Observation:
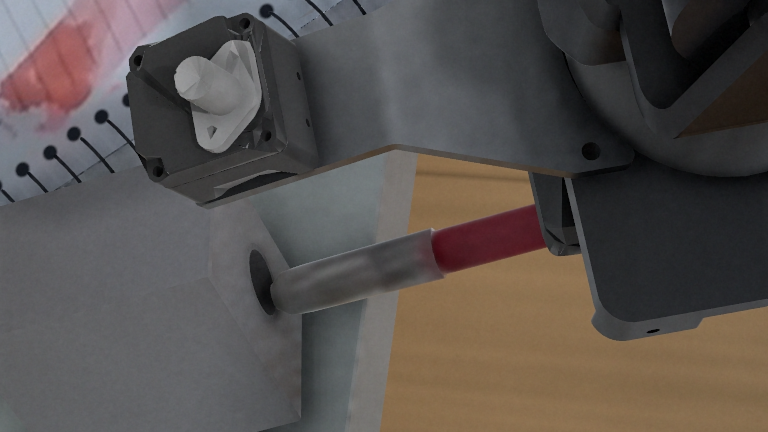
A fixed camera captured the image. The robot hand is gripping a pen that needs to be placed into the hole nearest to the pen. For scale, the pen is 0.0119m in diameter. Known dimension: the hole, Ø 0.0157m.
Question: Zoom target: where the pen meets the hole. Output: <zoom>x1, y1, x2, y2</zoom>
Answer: <zoom>220, 180, 450, 410</zoom>
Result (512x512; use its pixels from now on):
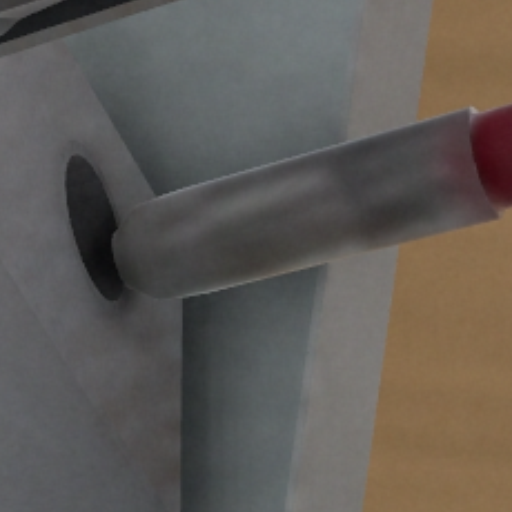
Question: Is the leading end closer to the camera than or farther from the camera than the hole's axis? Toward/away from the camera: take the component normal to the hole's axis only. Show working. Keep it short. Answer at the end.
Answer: Leading end at (117, 261), hole at (95, 227)
Gap along the axis ≈ 0.7 mm
Pushed straight in, it lands at (111, 263)
Its miss has a component of 6.7 px farther from the camera
Scale that way ≈ 2.81 px/mm
Offset = 6.7 / 2.81 = 2.4 mm
Final answer: farther
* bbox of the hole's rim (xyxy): [65, 154, 124, 301]
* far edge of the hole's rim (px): (116, 222)
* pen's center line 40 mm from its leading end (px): (480, 163)
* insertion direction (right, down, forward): [-0.94, 0.26, 0.23]
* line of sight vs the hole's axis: 73°
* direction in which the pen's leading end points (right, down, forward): [-0.94, 0.26, 0.23]
